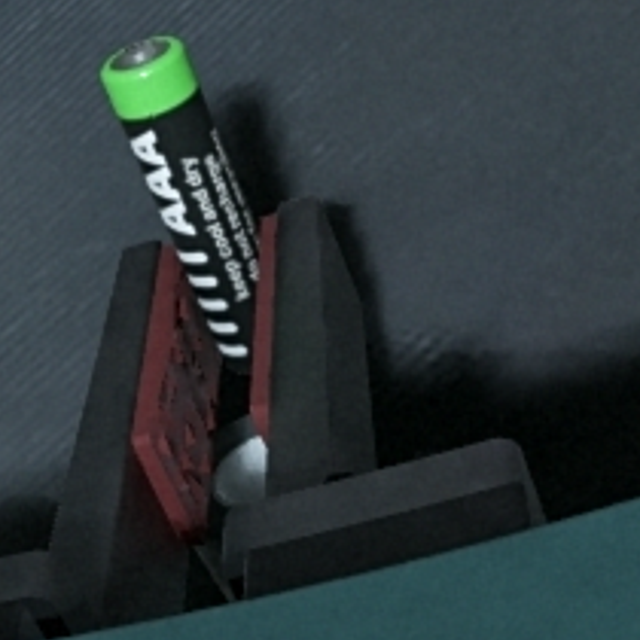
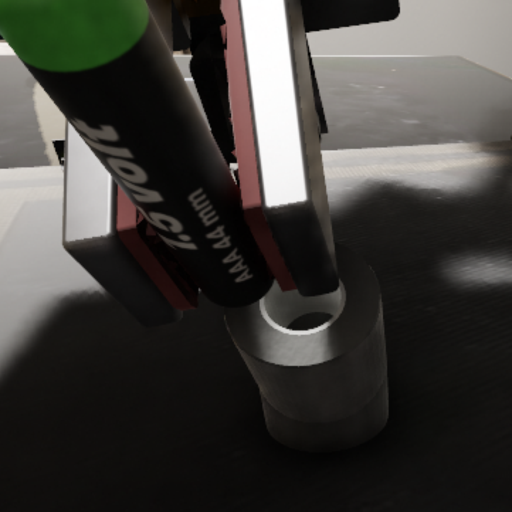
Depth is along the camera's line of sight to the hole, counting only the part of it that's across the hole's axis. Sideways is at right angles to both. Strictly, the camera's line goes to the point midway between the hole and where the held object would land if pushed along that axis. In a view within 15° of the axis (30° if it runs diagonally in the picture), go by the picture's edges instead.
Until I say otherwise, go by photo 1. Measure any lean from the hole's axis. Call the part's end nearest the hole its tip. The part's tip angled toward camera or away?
toward
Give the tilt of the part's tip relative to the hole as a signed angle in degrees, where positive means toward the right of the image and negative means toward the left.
-4.9°
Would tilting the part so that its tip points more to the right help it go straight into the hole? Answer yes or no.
yes
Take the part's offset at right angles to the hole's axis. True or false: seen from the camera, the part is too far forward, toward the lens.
False
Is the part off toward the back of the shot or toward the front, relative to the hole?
Toward the back
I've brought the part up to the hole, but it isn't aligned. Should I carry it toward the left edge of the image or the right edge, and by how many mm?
The left edge, 8 mm
